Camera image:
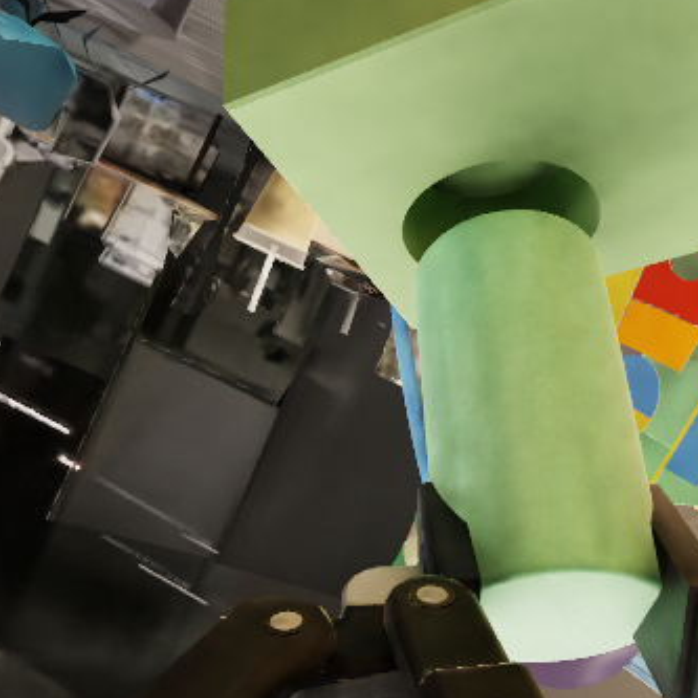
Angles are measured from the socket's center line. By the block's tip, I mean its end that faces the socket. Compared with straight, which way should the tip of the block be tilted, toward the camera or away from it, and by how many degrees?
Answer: Toward the camera, 9°
